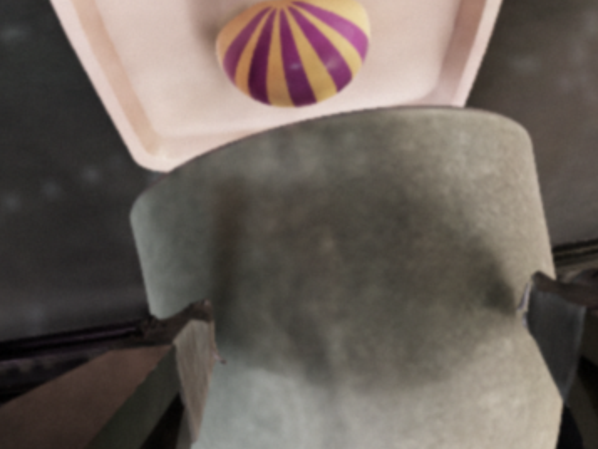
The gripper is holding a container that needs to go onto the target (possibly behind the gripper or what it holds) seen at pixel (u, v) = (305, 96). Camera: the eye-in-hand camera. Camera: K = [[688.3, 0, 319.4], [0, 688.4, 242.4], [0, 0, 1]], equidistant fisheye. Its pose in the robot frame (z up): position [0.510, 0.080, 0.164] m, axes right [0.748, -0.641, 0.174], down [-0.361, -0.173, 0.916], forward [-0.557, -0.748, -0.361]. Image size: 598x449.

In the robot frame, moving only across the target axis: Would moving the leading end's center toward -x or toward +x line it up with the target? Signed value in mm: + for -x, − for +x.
7.8

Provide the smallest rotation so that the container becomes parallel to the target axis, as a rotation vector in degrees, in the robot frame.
[-7, 6, 0]

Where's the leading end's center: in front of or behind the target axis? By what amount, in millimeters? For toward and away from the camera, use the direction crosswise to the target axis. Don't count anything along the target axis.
in front, 8.9 mm

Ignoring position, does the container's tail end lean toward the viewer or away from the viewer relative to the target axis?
away

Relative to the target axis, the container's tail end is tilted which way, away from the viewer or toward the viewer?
away

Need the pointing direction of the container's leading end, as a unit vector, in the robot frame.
[0.10, 0.13, -0.99]

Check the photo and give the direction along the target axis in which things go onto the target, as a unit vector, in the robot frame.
[0.00, 0.00, -1.00]

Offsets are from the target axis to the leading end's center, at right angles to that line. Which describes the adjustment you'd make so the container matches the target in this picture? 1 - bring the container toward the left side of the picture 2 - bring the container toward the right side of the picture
1

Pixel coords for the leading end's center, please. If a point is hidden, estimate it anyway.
(334, 187)

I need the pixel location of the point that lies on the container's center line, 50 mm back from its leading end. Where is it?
(365, 347)

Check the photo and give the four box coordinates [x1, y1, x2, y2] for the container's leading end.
[132, 100, 527, 242]

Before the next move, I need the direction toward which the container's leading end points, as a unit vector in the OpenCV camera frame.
[-0.18, -0.96, 0.21]

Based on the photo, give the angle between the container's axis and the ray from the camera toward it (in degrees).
74°

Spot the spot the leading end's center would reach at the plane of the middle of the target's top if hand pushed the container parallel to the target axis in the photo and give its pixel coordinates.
(312, 80)

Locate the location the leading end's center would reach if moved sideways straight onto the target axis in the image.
(326, 201)
